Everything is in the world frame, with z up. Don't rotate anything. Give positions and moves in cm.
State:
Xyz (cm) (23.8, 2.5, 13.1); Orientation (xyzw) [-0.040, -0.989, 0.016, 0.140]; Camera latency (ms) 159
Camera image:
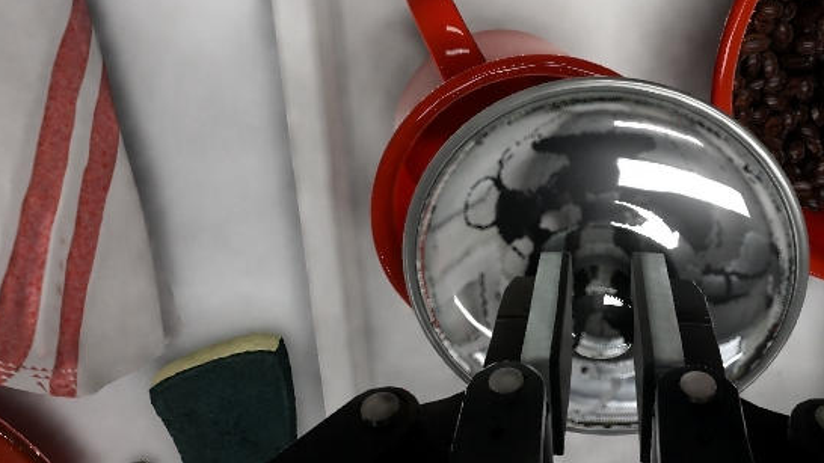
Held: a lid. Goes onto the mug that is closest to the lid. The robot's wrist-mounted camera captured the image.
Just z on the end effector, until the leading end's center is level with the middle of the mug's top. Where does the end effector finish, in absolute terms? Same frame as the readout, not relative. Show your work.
Now at (23.8, 2.5, 13.1)
Move by (0.0, 0.0, -3.4)
x: 23.8 + 0.0 = 23.8
y: 2.5 + 0.0 = 2.5
z: 13.1 - 3.4 = 9.7
Answer: (23.8, 2.5, 9.7)
